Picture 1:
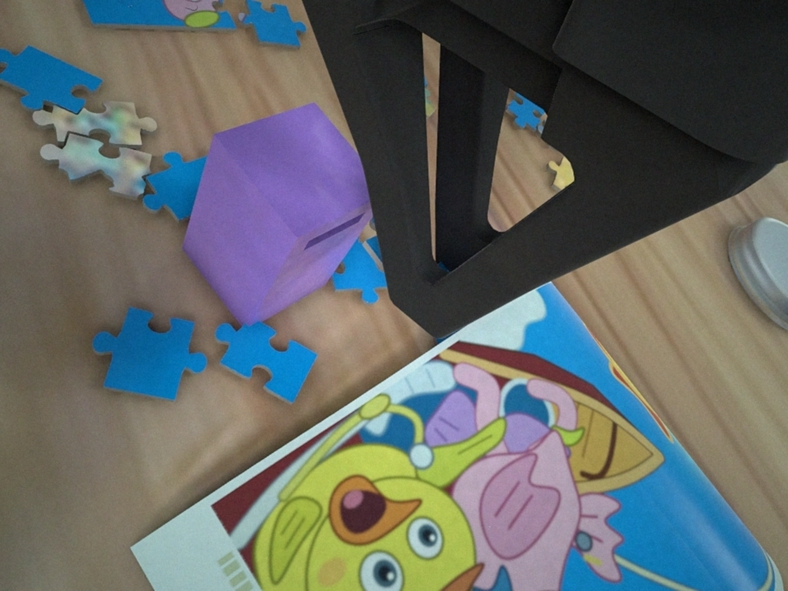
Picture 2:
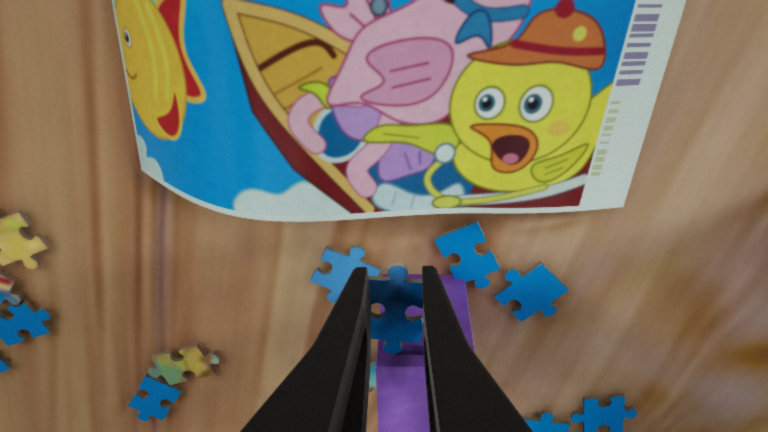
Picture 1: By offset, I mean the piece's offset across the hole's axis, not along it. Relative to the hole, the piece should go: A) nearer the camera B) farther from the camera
A

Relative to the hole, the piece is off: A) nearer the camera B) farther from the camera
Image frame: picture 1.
B

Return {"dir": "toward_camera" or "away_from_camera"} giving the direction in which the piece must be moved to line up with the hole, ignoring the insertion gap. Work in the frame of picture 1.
{"dir": "toward_camera"}

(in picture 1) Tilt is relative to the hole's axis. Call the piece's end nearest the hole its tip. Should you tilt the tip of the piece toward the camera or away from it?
toward

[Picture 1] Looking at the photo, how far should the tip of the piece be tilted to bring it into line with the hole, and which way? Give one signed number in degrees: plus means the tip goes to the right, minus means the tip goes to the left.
-2°

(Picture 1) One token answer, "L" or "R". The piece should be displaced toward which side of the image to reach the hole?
L

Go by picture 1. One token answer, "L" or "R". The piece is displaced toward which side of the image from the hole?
R

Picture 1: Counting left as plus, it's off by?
-9.2 mm
